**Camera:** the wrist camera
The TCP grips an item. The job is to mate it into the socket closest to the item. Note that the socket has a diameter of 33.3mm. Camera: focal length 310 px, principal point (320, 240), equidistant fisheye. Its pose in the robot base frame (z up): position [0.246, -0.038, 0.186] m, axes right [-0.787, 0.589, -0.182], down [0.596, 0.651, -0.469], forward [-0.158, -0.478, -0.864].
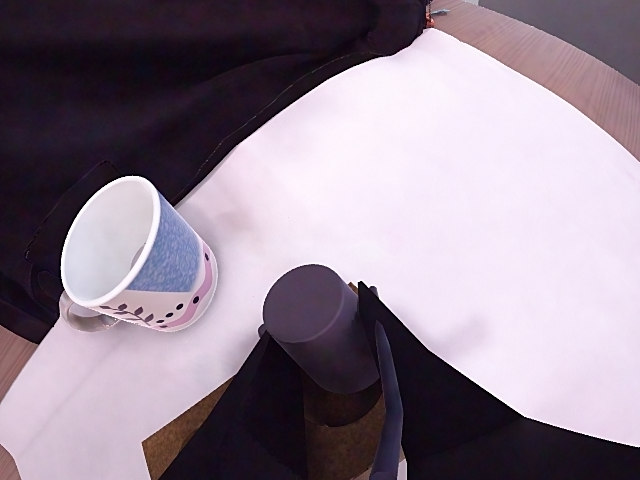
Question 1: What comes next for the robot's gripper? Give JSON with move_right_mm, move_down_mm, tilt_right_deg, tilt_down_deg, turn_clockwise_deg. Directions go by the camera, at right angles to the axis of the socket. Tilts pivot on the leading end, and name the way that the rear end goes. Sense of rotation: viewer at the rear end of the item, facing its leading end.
{"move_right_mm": -5.4, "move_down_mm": 7.8, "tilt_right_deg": 0, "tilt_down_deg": -2, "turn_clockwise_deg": 0}
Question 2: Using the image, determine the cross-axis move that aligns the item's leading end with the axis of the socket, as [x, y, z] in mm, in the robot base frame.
[8.8, 3.5, 0.9]
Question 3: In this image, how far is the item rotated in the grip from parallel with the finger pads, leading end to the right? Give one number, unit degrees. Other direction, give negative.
-5.8
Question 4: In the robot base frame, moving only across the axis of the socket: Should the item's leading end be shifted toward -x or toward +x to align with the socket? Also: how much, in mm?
+x, 8.8 mm
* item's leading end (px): (347, 350)
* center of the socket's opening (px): (335, 377)
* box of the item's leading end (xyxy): [306, 310, 391, 393]
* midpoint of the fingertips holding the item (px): (326, 314)
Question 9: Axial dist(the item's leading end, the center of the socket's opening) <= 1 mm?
no
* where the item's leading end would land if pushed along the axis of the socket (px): (350, 353)
